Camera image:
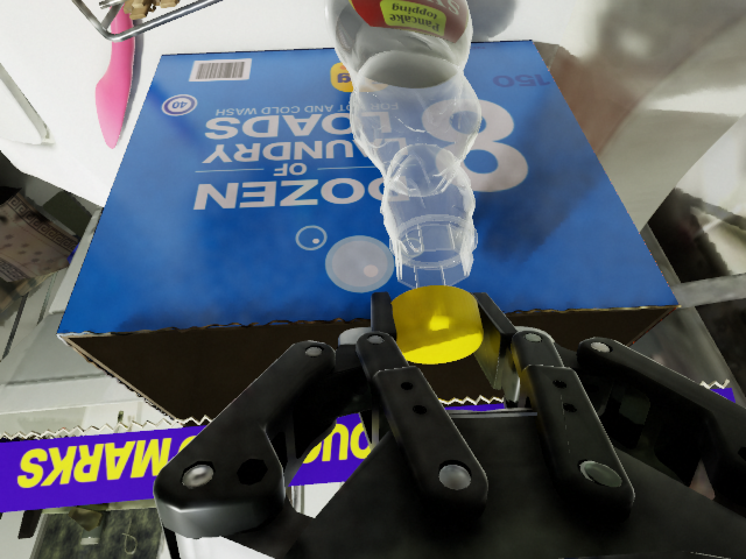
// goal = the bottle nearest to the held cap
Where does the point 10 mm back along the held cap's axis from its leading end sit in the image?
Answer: [435, 332]
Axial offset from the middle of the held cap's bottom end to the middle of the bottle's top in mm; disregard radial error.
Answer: 11.8 mm
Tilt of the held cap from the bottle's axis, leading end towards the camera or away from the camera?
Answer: away
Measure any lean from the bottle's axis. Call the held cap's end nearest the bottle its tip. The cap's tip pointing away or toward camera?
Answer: away
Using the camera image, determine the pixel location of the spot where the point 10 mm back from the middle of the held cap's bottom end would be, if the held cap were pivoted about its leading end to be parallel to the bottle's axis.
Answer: [435, 333]
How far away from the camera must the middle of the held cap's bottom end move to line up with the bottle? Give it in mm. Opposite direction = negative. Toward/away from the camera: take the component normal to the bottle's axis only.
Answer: -9.3
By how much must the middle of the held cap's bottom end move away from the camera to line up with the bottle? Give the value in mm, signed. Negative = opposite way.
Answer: -9.3
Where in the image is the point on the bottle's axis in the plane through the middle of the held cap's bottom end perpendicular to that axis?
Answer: [439, 296]
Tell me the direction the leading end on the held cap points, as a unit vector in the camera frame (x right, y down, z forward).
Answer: [-0.04, -0.80, 0.60]
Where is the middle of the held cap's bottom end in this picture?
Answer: [431, 310]
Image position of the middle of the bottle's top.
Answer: [434, 270]
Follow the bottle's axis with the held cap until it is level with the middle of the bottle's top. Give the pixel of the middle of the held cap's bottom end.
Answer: [427, 284]
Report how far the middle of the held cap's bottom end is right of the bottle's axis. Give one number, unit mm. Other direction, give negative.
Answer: -3.5
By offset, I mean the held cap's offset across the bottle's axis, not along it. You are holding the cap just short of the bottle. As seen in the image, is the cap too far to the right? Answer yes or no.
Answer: No
